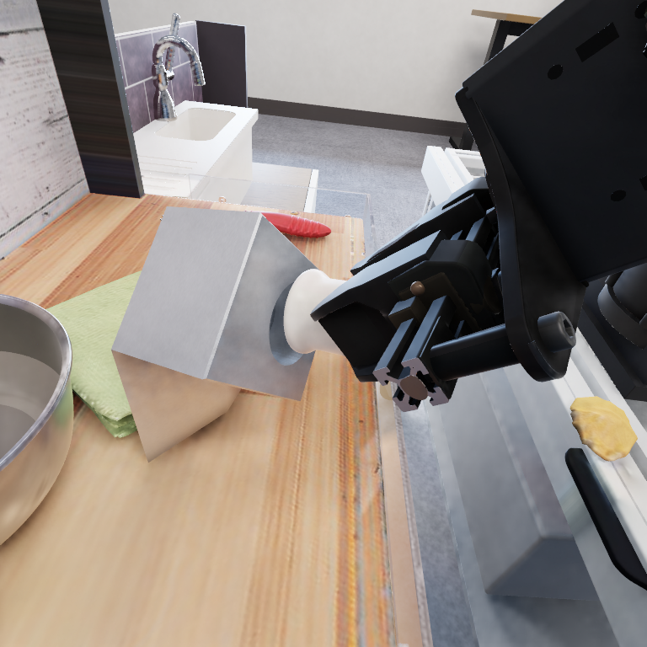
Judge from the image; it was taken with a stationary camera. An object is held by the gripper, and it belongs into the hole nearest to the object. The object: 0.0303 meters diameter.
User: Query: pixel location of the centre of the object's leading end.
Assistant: x=305, y=310

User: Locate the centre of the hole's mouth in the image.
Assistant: x=294, y=323

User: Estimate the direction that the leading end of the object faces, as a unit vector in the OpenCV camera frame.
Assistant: [-0.87, -0.18, 0.45]

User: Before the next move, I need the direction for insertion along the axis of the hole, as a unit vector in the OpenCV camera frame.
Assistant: [-0.87, -0.18, 0.46]

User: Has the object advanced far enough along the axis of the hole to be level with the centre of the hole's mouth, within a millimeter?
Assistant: No

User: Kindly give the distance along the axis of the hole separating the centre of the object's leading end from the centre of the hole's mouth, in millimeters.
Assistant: 3.8 mm

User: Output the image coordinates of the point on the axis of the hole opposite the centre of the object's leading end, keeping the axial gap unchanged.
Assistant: x=303, y=325

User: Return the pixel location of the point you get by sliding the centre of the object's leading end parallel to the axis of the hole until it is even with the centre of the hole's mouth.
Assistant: x=296, y=309

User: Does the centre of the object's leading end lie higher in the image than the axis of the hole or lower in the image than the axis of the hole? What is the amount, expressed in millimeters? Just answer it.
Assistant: Higher, 5.3 mm

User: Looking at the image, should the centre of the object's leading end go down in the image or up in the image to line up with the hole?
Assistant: Down

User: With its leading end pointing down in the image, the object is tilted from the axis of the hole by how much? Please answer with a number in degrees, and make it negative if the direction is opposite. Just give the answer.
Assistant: 0.1

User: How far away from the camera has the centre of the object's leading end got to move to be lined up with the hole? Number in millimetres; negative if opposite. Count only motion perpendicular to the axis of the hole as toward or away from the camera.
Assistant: 0.5

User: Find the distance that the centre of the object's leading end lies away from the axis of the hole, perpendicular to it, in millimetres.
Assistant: 5.3 mm
